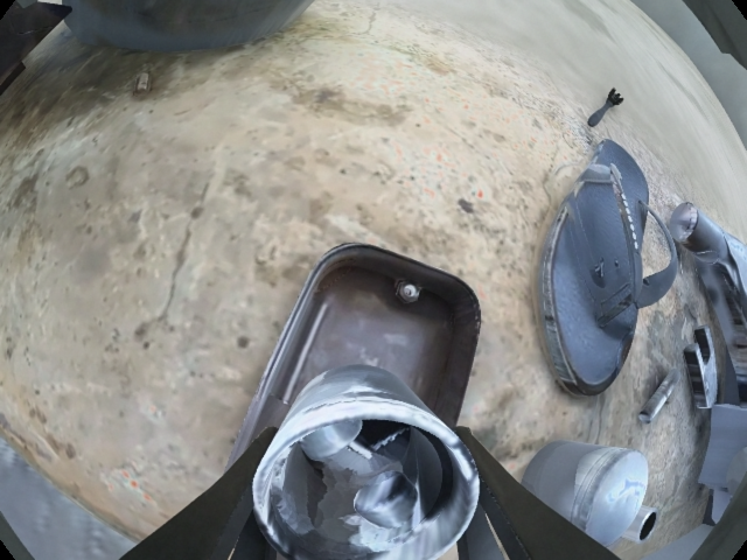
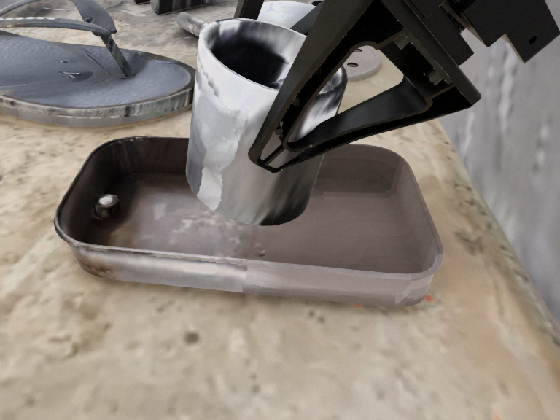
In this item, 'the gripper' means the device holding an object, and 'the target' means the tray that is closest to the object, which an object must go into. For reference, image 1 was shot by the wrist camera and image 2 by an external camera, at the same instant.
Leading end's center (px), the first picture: (354, 428)
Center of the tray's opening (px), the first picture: (352, 425)
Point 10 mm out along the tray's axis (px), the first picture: (354, 430)
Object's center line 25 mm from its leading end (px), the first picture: (351, 454)
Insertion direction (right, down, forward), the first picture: [-0.17, 0.26, 0.95]
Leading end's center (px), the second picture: (248, 182)
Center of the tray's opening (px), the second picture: (248, 193)
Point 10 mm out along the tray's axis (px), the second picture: (248, 176)
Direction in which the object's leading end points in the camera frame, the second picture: [-0.26, 0.69, 0.68]
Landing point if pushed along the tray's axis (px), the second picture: (248, 193)
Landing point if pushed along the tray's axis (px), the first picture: (352, 425)

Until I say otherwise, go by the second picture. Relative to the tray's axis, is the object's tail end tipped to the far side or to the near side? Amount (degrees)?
6.0 deg to the near side

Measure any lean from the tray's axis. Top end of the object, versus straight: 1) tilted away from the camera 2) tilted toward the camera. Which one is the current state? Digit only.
2

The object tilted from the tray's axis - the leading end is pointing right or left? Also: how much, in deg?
12.6 deg left

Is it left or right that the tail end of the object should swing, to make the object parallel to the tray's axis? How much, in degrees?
12.6 deg left

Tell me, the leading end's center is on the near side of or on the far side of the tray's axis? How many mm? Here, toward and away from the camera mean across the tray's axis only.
0 mm

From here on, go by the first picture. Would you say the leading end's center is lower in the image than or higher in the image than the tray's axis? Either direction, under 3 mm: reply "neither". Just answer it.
neither
